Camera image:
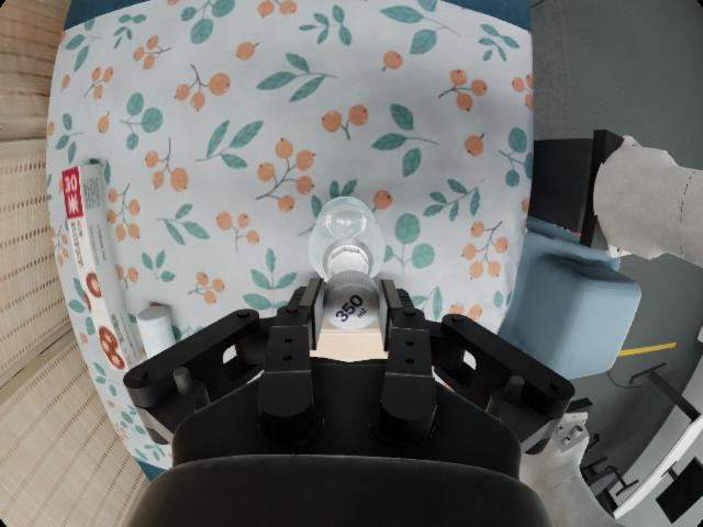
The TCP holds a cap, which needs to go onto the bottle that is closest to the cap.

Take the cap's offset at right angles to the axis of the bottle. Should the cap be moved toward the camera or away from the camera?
toward the camera

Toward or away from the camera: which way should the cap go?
Toward the camera

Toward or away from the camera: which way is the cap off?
Away from the camera

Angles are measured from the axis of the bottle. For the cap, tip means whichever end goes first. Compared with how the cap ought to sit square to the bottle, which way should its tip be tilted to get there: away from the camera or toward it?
Away from the camera

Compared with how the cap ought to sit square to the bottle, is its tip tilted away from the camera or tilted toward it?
Toward it
